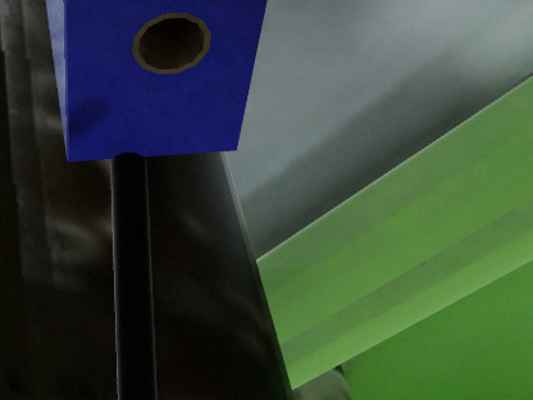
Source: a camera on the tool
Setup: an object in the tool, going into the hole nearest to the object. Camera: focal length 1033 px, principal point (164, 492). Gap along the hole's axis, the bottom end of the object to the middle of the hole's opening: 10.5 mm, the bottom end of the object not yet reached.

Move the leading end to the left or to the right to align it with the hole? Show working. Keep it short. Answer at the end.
Leading end at (128, 163), hole at (171, 44)
Gap along the axis ≈ 10.5 mm
Pushed straight in, it lands at (117, 92)
Its miss has a component of 61.8 px to the left
Scale that way ≈ 8.56 px/mm
Offset = 61.8 / 8.56 = 7.2 mm
Final answer: right
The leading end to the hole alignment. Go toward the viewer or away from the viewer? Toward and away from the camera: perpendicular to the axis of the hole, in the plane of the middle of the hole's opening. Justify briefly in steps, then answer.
Leading end at (128, 163), hole at (171, 44)
Gap along the axis ≈ 10.5 mm
Pushed straight in, it lands at (117, 92)
Its miss has a component of 36.9 px away from the viewer
Scale that way ≈ 6.29 px/mm
Offset = 36.9 / 6.29 = 5.9 mm
Final answer: toward
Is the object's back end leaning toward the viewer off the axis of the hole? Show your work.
If it were straight, the object would be seen about 51° from end-on
It's seen about 54° from end-on
Its back end leans 54 - 51 = 3° away from the viewer, so its leading end points toward the viewer
Final answer: no
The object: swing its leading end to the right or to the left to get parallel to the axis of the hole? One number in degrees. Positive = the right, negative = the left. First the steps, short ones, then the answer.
Leading end at (128, 163)
20 mm back along its center line: (134, 317)
If it were straight, that would be at (152, 312)
The difference has a component of 18.8 px to the left
At about 9.1 px/mm, that's 18.8 / 9.1 = 2.1 mm
Its back end leans asin(2.1 / 20) = 6° that way, so its leading end points to the right
Final answer: -6
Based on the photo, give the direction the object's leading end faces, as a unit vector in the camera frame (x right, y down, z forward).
[-0.04, -0.95, 0.32]
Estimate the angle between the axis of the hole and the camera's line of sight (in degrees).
46°
